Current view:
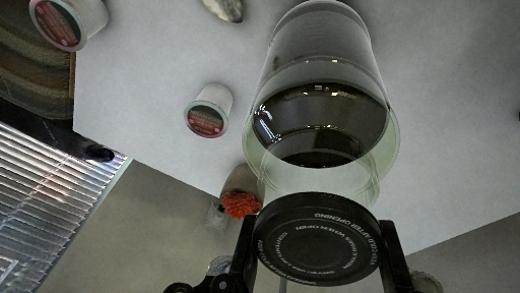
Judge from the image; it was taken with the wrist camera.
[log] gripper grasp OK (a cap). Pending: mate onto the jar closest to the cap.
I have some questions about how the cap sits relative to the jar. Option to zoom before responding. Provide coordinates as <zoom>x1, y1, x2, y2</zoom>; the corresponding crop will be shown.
<zoom>200, 63, 430, 293</zoom>
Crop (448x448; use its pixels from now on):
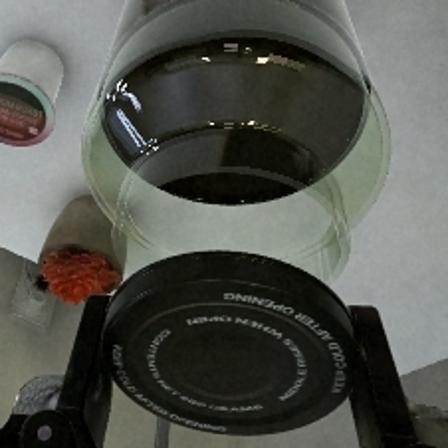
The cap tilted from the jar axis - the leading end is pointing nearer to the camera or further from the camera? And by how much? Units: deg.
further, 7°
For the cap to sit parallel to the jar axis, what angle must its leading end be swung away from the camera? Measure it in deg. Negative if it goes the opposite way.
-7
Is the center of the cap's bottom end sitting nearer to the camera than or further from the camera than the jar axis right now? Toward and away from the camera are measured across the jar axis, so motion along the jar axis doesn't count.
further
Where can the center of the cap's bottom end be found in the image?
(224, 338)
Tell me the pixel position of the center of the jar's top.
(225, 251)
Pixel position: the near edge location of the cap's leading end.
(225, 249)
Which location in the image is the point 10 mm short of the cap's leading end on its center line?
(224, 370)
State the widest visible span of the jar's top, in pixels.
241 px
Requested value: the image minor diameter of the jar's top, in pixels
150 px
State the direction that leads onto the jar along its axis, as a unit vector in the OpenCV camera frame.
[0.16, -0.67, 0.73]
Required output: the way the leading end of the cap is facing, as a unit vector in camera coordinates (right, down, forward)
[0.16, -0.57, 0.81]
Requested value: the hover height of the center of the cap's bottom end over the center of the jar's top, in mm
10.3 mm
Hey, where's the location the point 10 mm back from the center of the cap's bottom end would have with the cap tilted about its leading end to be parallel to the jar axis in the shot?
(224, 372)
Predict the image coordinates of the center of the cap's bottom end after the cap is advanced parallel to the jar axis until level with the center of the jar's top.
(224, 306)
